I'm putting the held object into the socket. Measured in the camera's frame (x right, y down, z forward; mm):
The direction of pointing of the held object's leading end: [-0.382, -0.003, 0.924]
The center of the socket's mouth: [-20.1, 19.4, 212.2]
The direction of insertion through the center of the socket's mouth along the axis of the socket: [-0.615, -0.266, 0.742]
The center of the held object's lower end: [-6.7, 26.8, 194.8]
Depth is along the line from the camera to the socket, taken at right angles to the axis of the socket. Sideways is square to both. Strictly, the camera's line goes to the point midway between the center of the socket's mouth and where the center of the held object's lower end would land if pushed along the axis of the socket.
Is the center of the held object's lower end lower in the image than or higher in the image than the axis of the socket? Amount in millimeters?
2 mm lower
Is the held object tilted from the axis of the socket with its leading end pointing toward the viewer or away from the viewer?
Away
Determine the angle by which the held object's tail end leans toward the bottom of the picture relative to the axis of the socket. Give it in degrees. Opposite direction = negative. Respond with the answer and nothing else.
-4
